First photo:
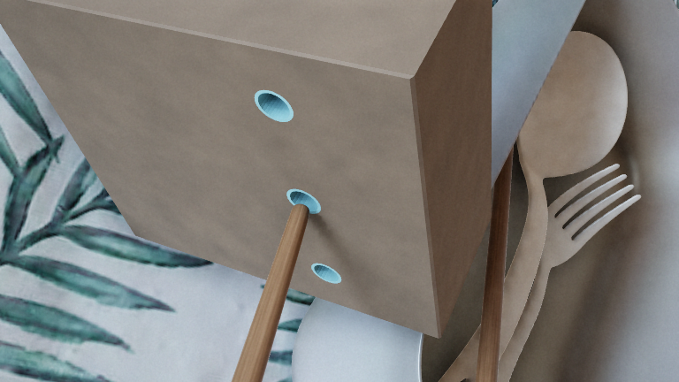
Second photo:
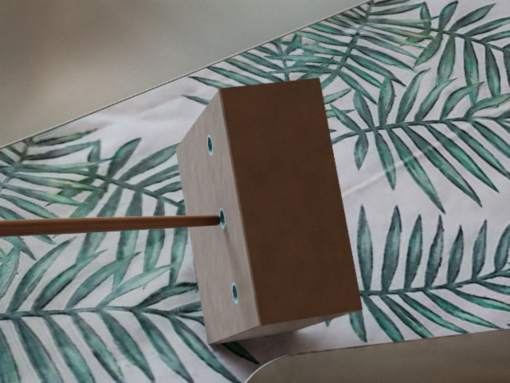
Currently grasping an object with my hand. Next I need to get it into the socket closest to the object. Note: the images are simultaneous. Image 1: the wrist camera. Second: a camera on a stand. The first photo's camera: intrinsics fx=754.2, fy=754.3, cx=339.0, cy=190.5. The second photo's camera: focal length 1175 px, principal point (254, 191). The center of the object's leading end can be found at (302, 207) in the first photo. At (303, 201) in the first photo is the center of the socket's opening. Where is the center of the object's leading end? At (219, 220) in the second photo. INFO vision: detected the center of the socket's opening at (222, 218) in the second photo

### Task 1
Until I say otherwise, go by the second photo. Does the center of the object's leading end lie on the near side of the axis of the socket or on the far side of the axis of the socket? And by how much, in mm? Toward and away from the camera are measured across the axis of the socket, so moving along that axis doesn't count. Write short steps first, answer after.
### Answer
The second photo: leading end at (219, 220), socket at (222, 218)
The first photo: leading end at (302, 207), socket at (303, 201)
Let g be the gap along the axis, d the offset away from the second photo's camera, and s the offset downward in the second photo
s ≈ 0.5 mm
In the second photo it looks 1.0 mm out along the axis: 0.97 g + 0.23 d = 1.0
In the first photo it looks 0.3 mm across the axis (right is positive): -0.94 d + 0.33 s = 0.3
Solving: g = 1.1 mm, d = -0.1 mm
So: Near side, 0.1 mm
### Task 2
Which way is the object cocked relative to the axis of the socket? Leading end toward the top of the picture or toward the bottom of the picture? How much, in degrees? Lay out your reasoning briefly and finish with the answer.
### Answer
Leading end at (219, 220)
50 mm back along its center line: (84, 225)
If it were straight, that would be at (78, 239)
The difference has a component of 12.8 px toward the top of the picture
At about 2.96 px/mm, that's 12.8 / 2.96 = 4.3 mm
Its rear end leans asin(4.3 / 50) = 5° that way, so its leading end points toward the bottom of the picture
So: Down, 5°
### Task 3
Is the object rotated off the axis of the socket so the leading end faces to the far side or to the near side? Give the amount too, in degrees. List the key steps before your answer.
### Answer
If it were straight, the object would be seen about 77° from end-on
It's seen about 64° from end-on
Its rear end leans 77 - 64 = 13° to the near side, so its leading end points to the far side
So: Far side, 13°
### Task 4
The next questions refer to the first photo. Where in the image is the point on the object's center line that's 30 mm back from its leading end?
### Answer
(259, 340)
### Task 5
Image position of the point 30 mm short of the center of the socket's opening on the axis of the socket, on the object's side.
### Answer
(228, 329)
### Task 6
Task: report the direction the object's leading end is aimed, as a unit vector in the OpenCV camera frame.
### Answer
[0.21, -0.75, 0.62]
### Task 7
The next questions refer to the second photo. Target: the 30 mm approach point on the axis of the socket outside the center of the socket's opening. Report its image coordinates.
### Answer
(138, 229)
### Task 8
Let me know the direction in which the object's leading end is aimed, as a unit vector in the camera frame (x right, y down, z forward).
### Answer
[0.89, -0.02, 0.46]
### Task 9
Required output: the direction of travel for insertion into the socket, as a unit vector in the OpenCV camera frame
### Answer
[0.96, -0.12, 0.26]
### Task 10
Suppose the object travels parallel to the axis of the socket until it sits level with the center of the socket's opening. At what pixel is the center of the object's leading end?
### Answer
(222, 219)
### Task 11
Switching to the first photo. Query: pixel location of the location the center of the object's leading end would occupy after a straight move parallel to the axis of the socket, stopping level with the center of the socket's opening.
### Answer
(304, 203)
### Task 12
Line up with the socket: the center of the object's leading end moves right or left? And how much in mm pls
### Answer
Left, 0.3 mm
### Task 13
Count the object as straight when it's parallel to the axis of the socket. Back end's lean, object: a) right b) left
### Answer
a
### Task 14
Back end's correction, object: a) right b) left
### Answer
b
